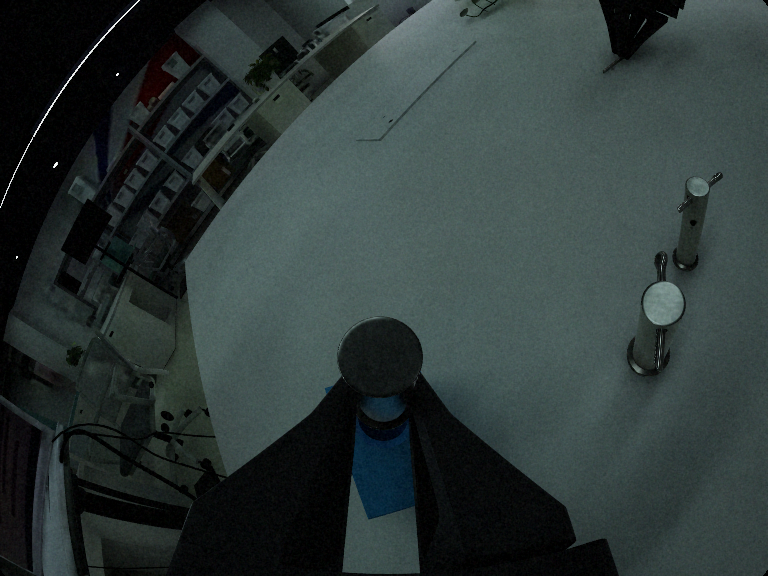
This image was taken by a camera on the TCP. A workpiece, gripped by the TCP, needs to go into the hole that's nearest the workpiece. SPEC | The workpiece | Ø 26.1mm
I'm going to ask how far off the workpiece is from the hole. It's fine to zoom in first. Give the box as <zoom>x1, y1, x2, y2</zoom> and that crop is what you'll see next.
<zoom>290, 300, 470, 480</zoom>
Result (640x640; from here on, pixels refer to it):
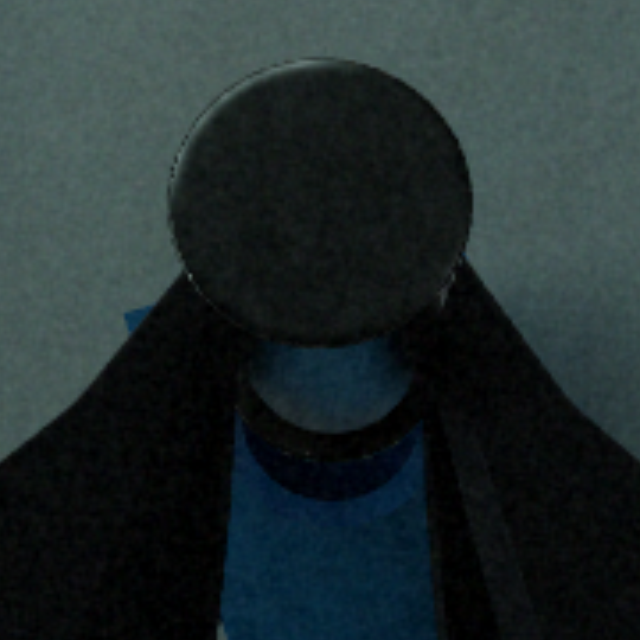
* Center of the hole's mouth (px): (332, 420)
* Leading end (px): (332, 353)
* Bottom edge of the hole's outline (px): (332, 528)
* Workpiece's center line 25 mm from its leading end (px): (329, 313)
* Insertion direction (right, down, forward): [-0.01, 0.36, 0.93]
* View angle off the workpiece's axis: 9°
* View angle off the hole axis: 2°
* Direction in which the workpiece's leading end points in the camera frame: [0.01, 0.47, 0.88]
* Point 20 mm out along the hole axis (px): (334, 425)

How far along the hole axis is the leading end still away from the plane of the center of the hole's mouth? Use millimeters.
Can't tell exactly when looking along the axis: roughly 5 to 21 mm. A side view would settle it.
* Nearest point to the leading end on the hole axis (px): (333, 424)
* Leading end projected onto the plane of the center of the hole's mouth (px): (331, 355)
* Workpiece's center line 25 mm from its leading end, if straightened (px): (334, 345)

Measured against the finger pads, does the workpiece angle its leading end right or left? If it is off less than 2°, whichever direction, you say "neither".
neither

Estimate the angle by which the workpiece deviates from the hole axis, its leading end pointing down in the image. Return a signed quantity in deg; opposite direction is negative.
7

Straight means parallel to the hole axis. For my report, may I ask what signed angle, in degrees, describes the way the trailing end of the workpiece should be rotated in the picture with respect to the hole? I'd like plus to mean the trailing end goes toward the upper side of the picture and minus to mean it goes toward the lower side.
-7°

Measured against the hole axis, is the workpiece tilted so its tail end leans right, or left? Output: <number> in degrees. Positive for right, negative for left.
-1

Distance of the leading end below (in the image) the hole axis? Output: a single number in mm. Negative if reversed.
-8
